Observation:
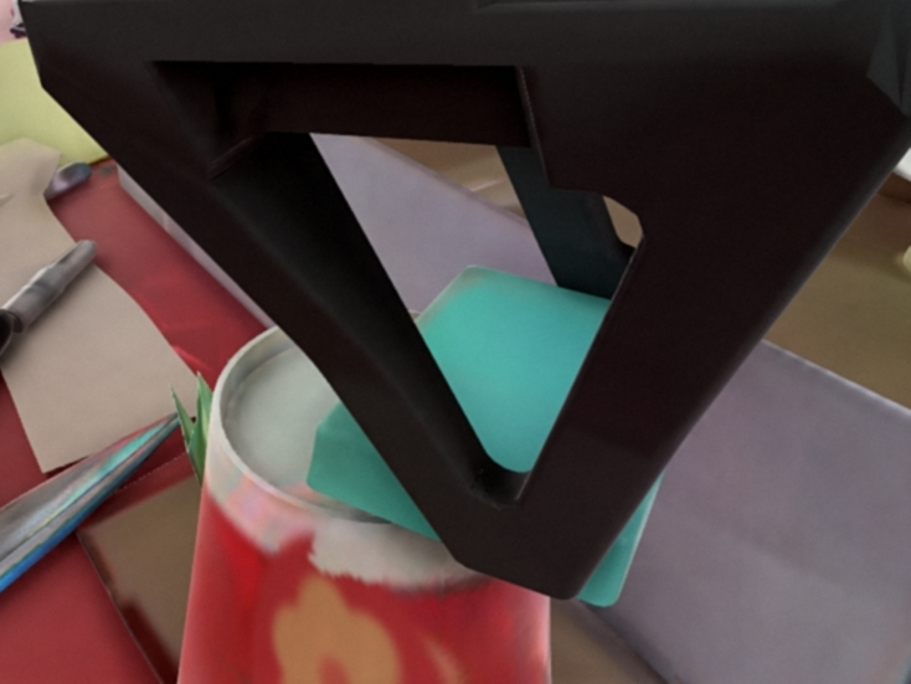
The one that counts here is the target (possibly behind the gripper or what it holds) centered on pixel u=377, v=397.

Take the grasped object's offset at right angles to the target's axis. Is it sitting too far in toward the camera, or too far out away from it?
Too far in toward the camera
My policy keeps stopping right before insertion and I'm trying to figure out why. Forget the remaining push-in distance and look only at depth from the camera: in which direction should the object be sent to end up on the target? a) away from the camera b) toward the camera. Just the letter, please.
a
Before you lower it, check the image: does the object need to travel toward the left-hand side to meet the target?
Yes
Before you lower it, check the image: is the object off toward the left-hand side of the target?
No
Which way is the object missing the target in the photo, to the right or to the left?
It's missing it to the right.
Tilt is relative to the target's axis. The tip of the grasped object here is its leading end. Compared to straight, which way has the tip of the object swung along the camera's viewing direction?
Away from the camera
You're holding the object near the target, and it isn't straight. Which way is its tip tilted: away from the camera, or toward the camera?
away
